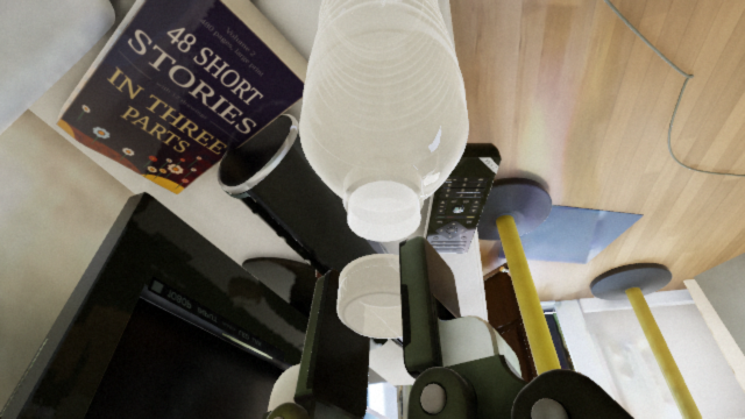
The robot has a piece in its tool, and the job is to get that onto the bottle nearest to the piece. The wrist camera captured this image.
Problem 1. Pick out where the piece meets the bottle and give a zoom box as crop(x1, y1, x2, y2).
crop(270, 170, 500, 400)
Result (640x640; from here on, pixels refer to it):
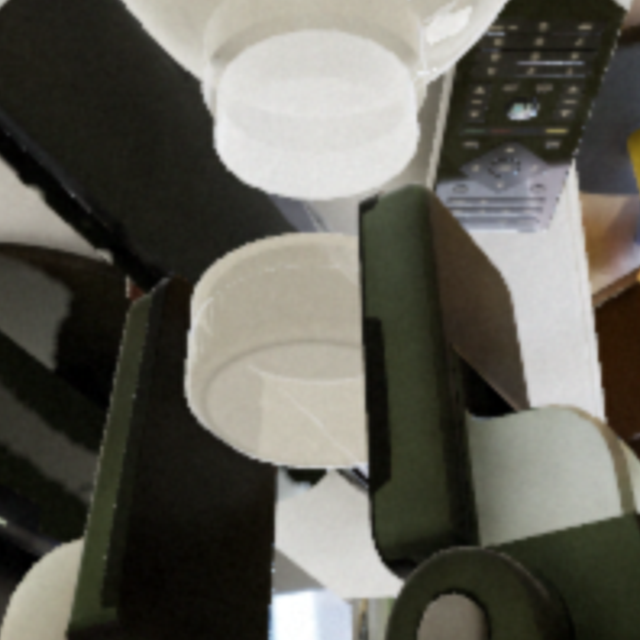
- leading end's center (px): [317, 315]
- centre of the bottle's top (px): [316, 143]
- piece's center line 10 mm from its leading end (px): [316, 395]
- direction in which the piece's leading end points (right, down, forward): [0.04, -0.66, 0.75]
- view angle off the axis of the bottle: 53°
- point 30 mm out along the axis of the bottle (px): [319, 415]
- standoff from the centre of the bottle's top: 13 mm
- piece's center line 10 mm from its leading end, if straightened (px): [318, 402]
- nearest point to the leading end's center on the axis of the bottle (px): [317, 248]
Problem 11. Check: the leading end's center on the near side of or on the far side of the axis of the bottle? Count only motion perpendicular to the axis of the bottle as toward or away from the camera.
far side
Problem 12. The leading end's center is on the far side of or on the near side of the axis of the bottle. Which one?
far side
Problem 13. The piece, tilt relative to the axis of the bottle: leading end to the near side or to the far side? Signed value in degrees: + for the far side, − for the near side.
+9
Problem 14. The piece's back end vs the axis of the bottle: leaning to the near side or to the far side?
near side
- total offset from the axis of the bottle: 14 mm
